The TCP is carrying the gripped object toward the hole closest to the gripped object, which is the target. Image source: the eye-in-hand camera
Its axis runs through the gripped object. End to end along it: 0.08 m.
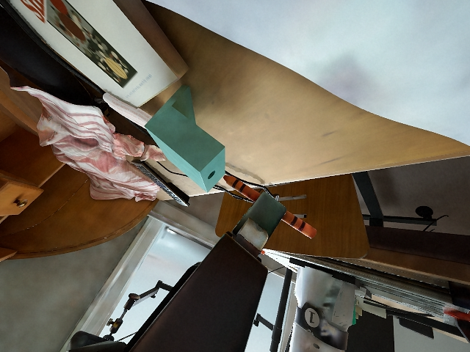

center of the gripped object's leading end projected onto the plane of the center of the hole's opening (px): (215, 169)
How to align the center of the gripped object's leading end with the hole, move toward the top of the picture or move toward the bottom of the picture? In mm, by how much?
down, 5.3 mm
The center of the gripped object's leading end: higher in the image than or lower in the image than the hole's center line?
higher
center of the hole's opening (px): (211, 174)
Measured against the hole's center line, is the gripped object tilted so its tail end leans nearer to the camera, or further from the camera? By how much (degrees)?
further, 1 degree
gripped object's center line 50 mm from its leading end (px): (277, 211)
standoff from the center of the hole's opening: 8.9 mm
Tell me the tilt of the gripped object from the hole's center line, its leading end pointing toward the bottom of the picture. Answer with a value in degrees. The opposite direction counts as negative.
+6
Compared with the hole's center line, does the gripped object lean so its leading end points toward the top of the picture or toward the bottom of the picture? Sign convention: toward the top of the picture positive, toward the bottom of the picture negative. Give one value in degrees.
-6
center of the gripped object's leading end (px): (223, 176)
